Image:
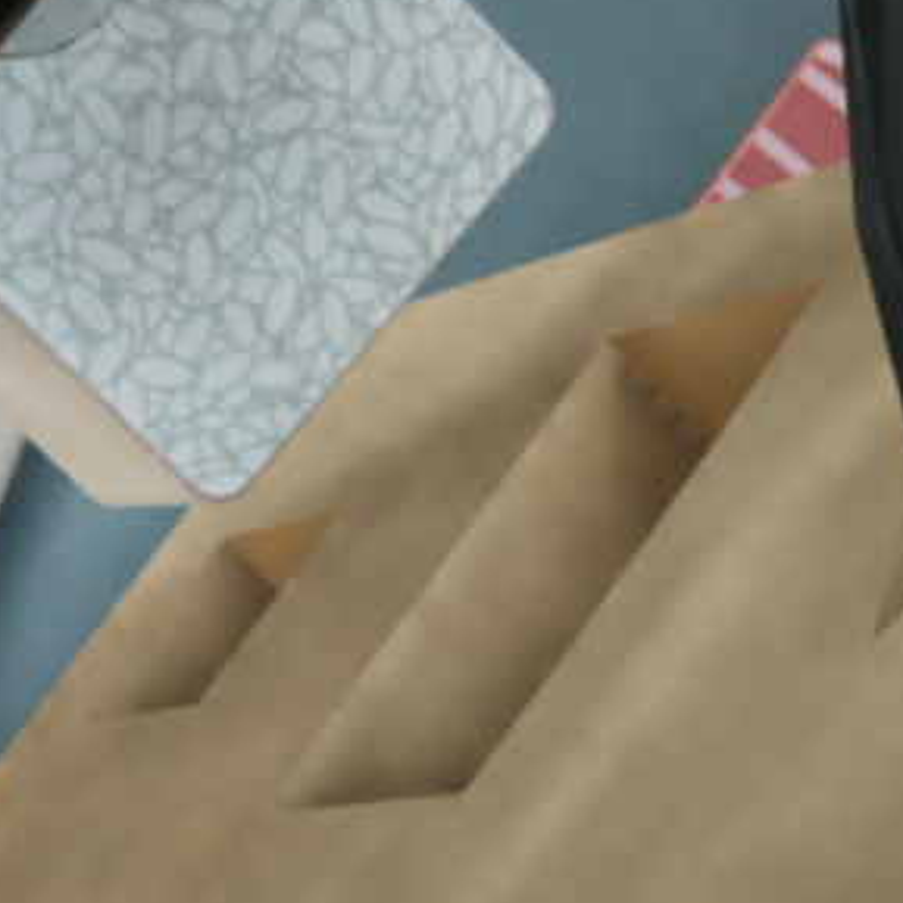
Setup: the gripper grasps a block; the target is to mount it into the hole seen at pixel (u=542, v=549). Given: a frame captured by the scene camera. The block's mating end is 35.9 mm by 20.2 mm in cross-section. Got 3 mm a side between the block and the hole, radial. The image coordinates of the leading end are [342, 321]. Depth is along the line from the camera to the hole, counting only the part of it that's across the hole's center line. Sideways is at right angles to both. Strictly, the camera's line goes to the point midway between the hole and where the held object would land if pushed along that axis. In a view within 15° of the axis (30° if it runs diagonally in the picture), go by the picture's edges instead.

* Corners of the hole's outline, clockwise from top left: [605, 339], [832, 274], [468, 791], [260, 815]
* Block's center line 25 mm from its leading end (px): [71, 53]
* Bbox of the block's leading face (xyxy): [124, 113, 569, 521]
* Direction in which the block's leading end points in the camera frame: [0.70, 0.66, 0.28]
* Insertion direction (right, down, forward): [0.70, 0.65, 0.30]
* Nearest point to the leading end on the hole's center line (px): [376, 386]
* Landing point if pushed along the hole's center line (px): [499, 476]
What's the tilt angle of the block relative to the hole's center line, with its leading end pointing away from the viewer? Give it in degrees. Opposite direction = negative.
-1
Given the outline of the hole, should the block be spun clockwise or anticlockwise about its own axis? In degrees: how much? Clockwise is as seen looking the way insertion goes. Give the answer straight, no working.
Anticlockwise, 9°
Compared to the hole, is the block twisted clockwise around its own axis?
Yes
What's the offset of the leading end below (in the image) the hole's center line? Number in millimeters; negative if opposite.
-1.4
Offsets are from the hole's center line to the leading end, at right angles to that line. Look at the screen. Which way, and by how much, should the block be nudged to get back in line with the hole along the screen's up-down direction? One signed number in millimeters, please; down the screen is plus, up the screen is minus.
+1.4 mm
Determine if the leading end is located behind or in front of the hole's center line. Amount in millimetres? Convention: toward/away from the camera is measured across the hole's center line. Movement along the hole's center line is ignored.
Behind, 16.5 mm
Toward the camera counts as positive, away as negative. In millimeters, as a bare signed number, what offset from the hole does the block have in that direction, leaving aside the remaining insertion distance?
-16.5
